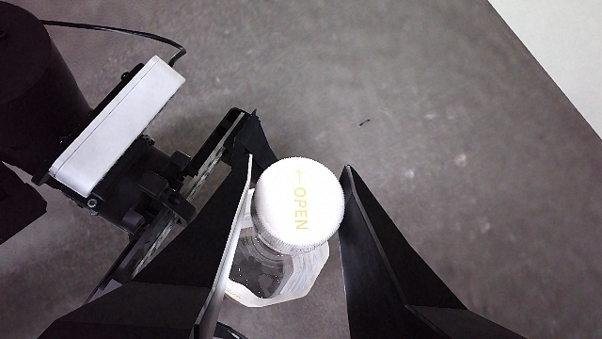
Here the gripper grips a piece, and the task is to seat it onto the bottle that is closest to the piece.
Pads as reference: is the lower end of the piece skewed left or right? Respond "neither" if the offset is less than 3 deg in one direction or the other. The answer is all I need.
neither

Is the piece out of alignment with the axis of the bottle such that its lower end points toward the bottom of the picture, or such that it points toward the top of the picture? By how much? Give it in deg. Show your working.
Lower end at (292, 212)
10 mm back along its center line: (298, 203)
If it were straight, that would be at (297, 205)
The difference has a component of 1.6 px toward the top of the picture
At about 2.96 px/mm, that's 1.6 / 2.96 = 0.5 mm
Its tail end leans asin(0.5 / 10) = 3° that way, so its lower end points toward the bottom of the picture
Answer: Down, 3 deg

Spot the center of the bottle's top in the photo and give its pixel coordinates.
(282, 226)

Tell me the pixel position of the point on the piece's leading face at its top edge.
(292, 172)

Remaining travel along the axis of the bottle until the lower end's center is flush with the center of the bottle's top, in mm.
Can't tell exactly when looking along the axis: about 15 to 32 mm. A side view would settle it.

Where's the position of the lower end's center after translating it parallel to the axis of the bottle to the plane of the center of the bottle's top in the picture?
(281, 228)

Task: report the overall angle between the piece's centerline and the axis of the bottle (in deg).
3 deg
